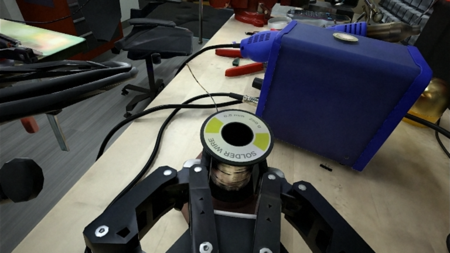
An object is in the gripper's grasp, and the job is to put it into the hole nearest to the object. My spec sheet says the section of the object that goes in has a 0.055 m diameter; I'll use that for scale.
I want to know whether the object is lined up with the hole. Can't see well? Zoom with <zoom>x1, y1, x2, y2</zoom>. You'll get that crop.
<zoom>110, 33, 330, 253</zoom>
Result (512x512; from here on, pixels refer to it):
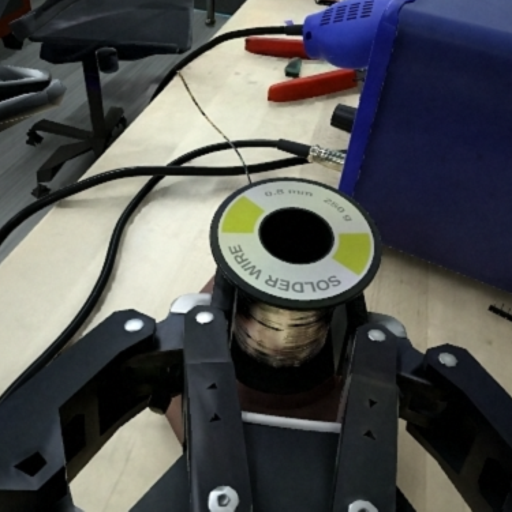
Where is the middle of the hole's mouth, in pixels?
(276, 342)
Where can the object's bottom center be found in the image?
(279, 328)
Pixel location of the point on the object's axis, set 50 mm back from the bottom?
(295, 243)
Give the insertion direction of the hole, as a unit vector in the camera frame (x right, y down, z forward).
[-0.10, 0.76, 0.64]
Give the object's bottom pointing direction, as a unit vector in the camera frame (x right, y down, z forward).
[-0.09, 0.69, 0.72]
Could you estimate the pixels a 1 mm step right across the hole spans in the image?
2.6
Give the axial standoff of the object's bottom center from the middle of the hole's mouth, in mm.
4.8 mm
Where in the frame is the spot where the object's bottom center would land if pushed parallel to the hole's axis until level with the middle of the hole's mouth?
(277, 335)
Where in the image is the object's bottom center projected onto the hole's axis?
(277, 335)
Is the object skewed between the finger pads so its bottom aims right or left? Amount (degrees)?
0 deg
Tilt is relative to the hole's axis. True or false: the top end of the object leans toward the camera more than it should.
True
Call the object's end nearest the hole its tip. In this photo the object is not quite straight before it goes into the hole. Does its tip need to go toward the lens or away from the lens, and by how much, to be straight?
Toward the lens, 6°
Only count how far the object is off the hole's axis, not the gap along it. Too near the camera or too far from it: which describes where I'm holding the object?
Too far from it.
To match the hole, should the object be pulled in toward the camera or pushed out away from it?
Pulled in
